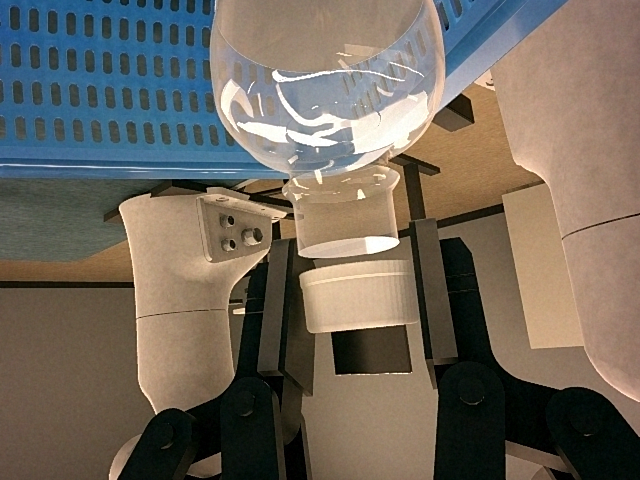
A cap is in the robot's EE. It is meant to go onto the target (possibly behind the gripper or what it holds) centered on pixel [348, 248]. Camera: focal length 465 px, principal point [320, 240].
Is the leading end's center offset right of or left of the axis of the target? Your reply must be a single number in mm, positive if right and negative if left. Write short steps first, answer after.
Leading end at [357, 270], target at [348, 248]
Gap along the axis ≈ 4.6 mm
Pushed straight on, it lands at [355, 252]
Its miss has a component of 6.4 px right
Scale that way ≈ 3.93 px/mm
Offset = 6.4 / 3.93 = 1.6 mm
=> 1.6
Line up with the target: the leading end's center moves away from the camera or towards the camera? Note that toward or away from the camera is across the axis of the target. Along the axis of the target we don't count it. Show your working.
Leading end at [357, 270], target at [348, 248]
Gap along the axis ≈ 4.6 mm
Pushed straight on, it lands at [355, 252]
Its miss has a component of 5.0 px away from the camera
Scale that way ≈ 0.65 px/mm
Offset = 5.0 / 0.65 = 7.7 mm
=> Towards
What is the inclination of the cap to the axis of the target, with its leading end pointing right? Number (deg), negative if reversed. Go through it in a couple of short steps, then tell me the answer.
Leading end at [357, 270]
10 mm back along its center line: [361, 308]
If it were straight, that would be at [362, 308]
The difference has a component of 0.4 px left
At about 3.9 px/mm, that's 0.4 / 3.9 = 0.1 mm
Its rear end leans asin(0.1 / 10) = 1° that way, so its leading end points right
=> 1
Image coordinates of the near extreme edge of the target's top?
[346, 239]
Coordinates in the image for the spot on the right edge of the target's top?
[399, 242]
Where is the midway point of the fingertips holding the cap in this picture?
[359, 266]
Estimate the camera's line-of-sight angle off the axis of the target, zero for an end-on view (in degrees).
80
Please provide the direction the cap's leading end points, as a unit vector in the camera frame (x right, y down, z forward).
[-0.10, -0.98, 0.19]
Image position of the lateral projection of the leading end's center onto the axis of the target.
[350, 266]
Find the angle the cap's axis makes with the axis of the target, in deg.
1
